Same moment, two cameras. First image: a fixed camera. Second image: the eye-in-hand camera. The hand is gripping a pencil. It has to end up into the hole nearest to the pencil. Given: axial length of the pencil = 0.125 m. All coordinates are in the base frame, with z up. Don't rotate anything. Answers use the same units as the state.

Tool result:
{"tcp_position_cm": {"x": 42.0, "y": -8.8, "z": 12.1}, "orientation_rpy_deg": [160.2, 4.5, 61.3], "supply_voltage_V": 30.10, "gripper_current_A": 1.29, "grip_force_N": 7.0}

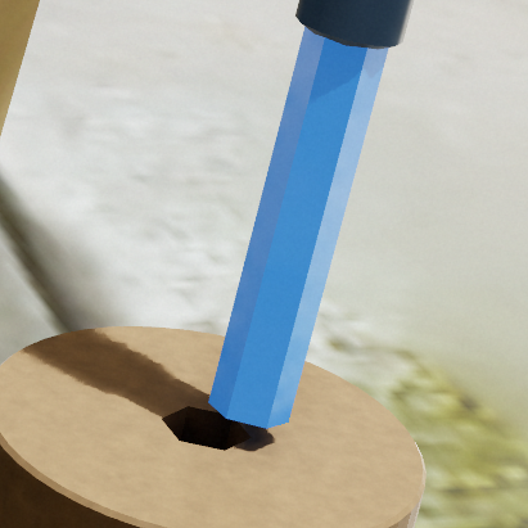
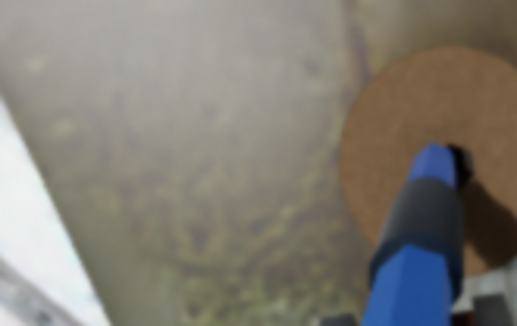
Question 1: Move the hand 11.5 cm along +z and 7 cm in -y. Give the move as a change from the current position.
{"x": 0.0, "y": -7.0, "z": 11.5}

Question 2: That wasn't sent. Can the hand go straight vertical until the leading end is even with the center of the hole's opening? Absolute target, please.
{"x": 42.0, "y": -8.8, "z": 11.8}
